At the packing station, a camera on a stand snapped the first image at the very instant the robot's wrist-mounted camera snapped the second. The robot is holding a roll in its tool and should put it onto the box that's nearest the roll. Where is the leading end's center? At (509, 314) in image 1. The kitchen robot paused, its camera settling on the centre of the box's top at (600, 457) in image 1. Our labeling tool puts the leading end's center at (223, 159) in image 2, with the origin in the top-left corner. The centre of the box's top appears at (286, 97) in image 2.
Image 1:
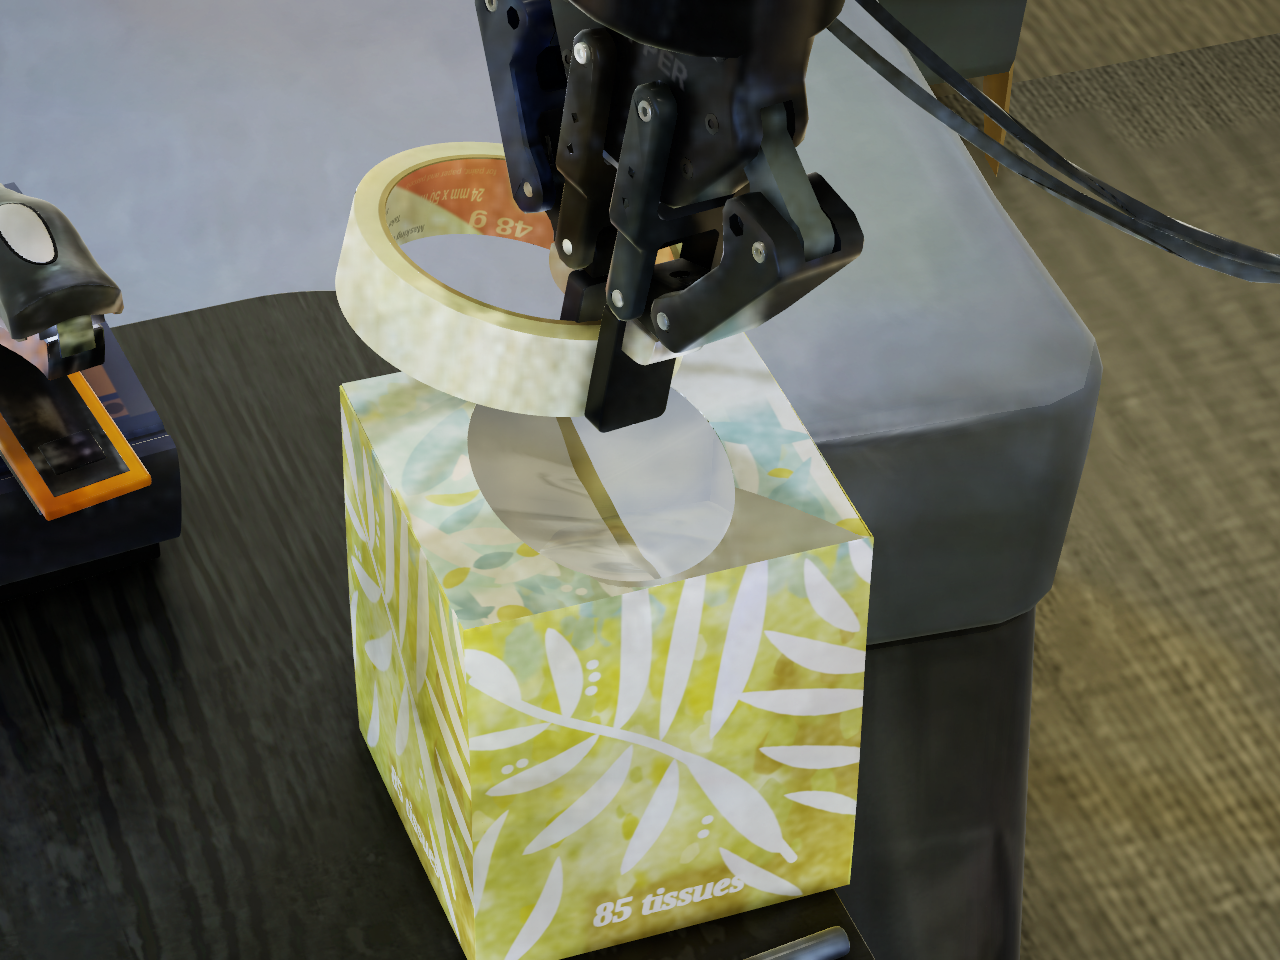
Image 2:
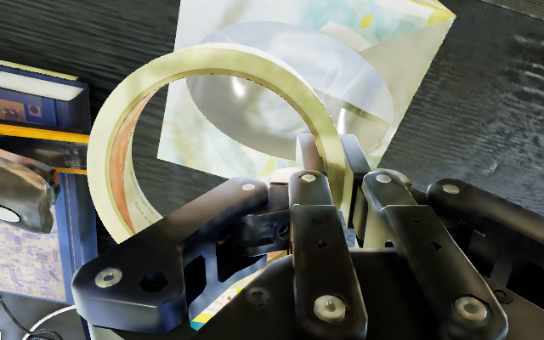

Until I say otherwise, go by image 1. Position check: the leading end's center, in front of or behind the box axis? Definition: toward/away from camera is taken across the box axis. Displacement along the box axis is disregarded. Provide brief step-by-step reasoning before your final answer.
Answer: Image 1: leading end at (509, 314), box at (600, 457)
Image 2: leading end at (223, 159), box at (286, 97)
Let g be the gap along the axis, d the offset away from image 1's camera, and s the offset to the right in image 1
s ≈ -23.3 mm
In image 1 it looks 37.8 mm out along the axis: 0.79 g + 0.62 d + 0.01 s = 37.8
In image 2 it looks -22.6 mm across the axis (right is positive): -0.88 d + 0.47 s = -22.6
Solving: g = 37.8 mm, d = 13.2 mm
Answer: Behind
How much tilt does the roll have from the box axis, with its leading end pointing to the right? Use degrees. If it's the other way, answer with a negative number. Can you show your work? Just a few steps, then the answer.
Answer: Leading end at (509, 314)
20 mm back along its center line: (527, 251)
If it were straight, that would be at (508, 252)
The difference has a component of 18.8 px to the right
At about 3.84 px/mm, that's 18.8 / 3.84 = 4.9 mm
Its tail end leans asin(4.9 / 20) = 14° that way, so its leading end points to the left
Answer: -14
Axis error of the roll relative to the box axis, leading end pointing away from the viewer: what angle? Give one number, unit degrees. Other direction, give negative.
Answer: -4
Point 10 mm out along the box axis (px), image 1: (600, 428)
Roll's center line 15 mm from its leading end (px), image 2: (219, 172)
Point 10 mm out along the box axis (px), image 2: (284, 106)
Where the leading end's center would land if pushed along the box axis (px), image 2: (237, 117)
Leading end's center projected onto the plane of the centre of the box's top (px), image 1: (513, 428)
